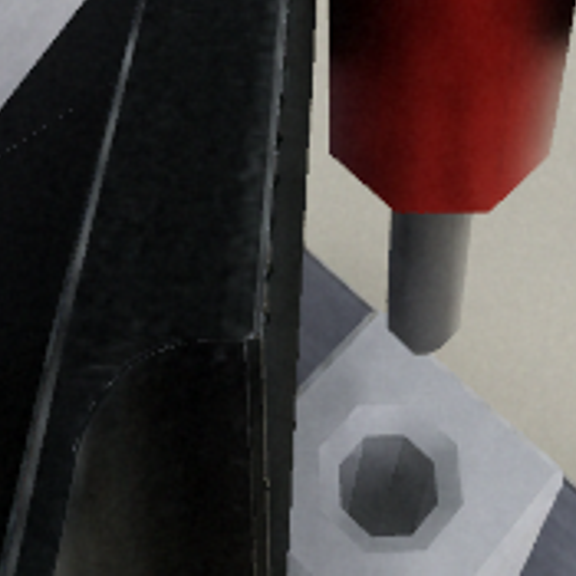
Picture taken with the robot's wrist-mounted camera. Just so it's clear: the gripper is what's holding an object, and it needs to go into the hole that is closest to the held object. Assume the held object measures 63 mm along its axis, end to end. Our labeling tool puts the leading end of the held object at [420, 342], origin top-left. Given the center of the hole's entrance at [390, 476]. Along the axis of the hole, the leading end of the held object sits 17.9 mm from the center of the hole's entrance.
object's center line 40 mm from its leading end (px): [442, 64]
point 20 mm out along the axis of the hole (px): [415, 381]
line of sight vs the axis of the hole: 22°
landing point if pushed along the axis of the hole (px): [398, 428]
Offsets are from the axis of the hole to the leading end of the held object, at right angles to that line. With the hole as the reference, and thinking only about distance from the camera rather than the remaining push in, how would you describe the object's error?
Further from the camera than the target
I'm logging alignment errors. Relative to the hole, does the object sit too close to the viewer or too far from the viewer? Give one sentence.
It sits too far from the viewer.
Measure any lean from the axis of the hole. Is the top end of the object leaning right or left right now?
Left
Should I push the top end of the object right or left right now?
Right
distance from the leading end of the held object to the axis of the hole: 4 mm
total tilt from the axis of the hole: 5°
